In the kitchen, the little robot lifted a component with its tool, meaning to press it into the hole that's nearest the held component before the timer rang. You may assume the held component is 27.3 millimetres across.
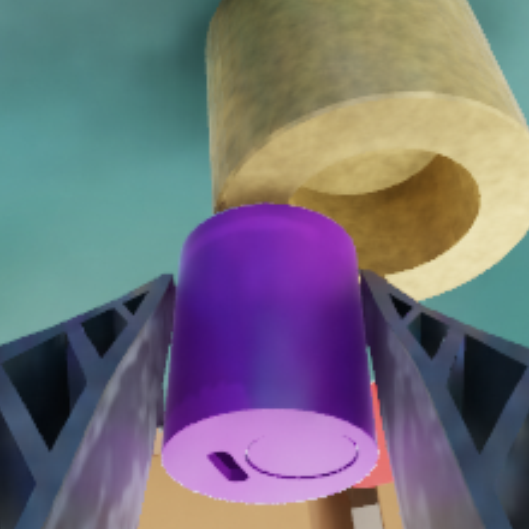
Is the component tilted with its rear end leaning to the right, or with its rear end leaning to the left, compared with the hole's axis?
Left
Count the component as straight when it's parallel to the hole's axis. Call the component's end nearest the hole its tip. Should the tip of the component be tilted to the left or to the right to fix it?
The tip should be tilted to the left.
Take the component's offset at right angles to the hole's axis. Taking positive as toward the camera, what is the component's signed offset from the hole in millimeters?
-2 mm
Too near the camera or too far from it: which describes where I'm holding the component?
Too far from it.
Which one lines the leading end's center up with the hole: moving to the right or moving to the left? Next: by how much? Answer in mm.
18 mm right
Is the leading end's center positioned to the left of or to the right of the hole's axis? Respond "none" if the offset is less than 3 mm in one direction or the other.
Left
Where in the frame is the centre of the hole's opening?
(381, 218)
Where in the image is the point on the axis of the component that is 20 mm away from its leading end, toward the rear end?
(269, 383)
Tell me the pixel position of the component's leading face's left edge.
(181, 268)
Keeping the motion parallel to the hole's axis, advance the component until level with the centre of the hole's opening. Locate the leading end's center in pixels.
(266, 244)
